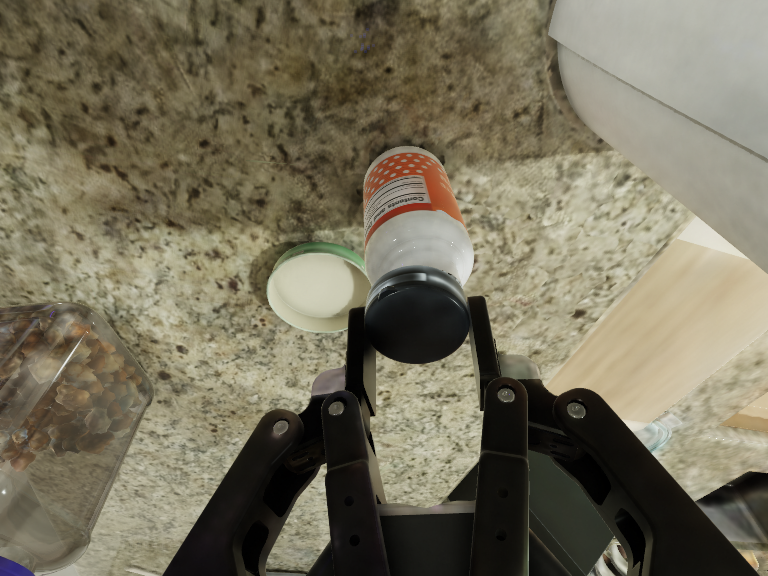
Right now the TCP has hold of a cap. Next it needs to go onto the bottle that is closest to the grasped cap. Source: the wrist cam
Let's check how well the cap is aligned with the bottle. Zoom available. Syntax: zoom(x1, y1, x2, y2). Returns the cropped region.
zoom(320, 180, 520, 380)
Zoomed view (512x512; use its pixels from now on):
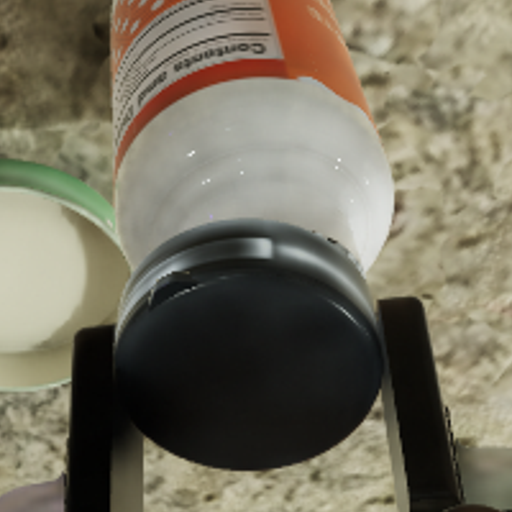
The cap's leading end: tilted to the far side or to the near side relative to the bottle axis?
Far side
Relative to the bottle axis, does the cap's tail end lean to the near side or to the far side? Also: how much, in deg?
4.7° to the near side
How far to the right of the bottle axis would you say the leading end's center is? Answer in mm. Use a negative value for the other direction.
-4.5
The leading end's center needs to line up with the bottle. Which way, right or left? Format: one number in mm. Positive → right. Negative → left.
4.5
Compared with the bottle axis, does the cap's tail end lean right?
No
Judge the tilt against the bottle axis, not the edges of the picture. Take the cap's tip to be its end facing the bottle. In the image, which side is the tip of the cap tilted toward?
Right
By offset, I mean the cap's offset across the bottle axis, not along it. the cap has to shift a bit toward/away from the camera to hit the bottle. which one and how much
away, 2.2 mm
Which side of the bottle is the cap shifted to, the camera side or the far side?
The camera side, 2.2 mm.
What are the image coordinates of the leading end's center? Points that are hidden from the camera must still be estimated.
(245, 322)
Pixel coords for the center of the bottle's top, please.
(270, 303)
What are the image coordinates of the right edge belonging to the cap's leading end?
(374, 307)
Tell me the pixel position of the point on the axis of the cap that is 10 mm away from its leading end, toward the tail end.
(246, 364)
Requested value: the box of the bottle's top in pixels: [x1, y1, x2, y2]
[173, 226, 367, 371]
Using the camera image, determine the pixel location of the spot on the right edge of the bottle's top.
(368, 287)
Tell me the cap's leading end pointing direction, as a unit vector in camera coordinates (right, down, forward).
[0.04, -0.60, 0.80]
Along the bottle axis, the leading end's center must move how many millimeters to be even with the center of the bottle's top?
5.8 mm
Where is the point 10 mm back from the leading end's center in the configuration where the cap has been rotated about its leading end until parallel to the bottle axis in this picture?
(252, 367)
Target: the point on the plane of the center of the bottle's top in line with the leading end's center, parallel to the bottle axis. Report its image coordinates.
(241, 298)
